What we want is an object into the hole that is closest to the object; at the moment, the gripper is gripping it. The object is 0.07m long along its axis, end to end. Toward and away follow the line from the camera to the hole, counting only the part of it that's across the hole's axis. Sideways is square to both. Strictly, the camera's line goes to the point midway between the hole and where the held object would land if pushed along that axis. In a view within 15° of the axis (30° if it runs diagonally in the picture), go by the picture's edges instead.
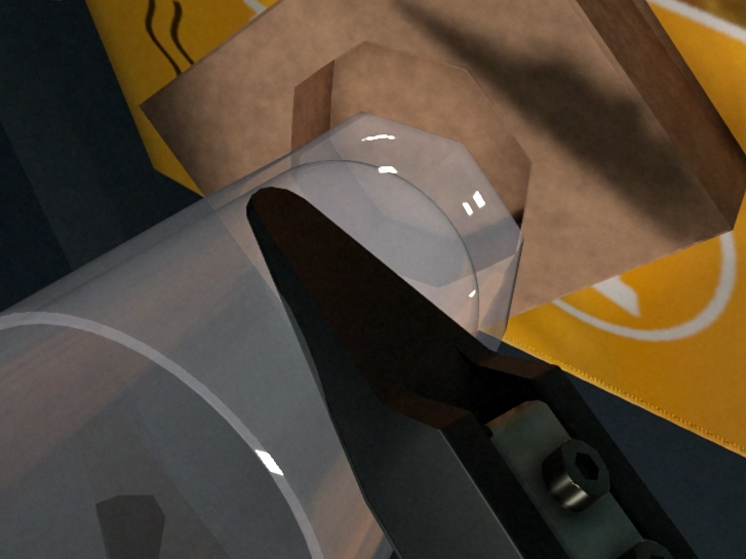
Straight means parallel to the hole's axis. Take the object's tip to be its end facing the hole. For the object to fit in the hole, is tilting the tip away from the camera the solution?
No
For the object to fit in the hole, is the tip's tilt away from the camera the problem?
Yes
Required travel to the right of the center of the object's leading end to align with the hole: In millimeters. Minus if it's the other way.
-7.0
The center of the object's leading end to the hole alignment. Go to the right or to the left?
Left
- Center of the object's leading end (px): (402, 233)
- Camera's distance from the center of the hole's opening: 17.4 cm
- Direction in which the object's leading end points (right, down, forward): [0.42, -0.30, 0.85]
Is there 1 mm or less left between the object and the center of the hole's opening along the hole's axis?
No
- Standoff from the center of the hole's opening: 11.6 mm
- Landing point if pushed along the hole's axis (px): (432, 198)
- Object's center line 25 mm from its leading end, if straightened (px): (325, 324)
